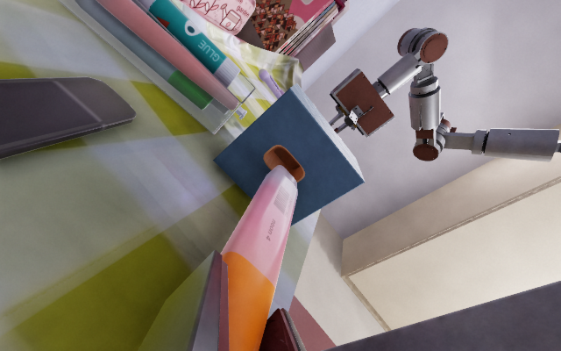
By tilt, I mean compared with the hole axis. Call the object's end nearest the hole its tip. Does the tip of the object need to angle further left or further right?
Further left

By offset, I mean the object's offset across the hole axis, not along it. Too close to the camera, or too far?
Too far.

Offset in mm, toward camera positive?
-5.0 mm

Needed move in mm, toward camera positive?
5.0 mm

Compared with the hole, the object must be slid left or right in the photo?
Left

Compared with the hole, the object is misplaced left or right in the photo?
Right

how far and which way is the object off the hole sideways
3.3 mm right
